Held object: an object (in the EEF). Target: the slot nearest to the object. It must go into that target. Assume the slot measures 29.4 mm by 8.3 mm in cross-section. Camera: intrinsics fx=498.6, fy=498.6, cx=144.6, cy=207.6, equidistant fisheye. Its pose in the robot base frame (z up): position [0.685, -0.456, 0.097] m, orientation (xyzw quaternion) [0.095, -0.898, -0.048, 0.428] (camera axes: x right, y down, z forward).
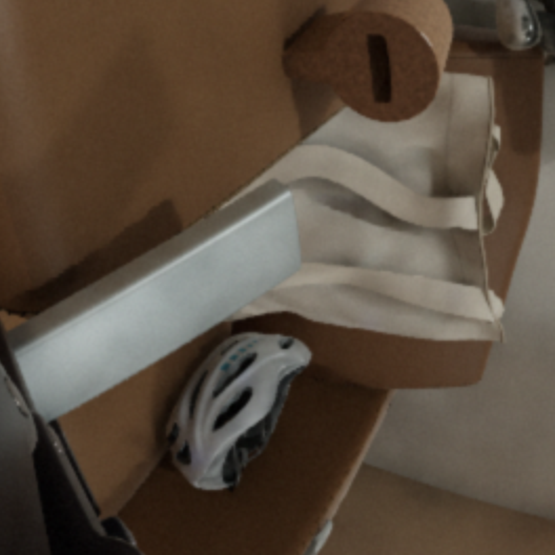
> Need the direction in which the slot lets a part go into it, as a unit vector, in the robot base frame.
[-0.69, -0.72, 0.00]
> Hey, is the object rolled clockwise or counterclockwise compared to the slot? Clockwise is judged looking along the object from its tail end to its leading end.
Clockwise
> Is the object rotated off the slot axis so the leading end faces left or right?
Right
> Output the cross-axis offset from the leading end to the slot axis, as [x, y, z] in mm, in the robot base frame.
[0.0, 0.0, -0.7]
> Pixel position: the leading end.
(290, 227)
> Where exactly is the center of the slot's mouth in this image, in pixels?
(380, 69)
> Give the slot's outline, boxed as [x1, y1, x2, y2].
[366, 34, 391, 102]
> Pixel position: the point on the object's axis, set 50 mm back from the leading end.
(119, 332)
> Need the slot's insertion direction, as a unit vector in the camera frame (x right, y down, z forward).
[0.58, -0.62, 0.53]
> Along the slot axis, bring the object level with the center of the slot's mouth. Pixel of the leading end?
(381, 69)
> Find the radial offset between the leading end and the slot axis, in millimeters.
0.7 mm
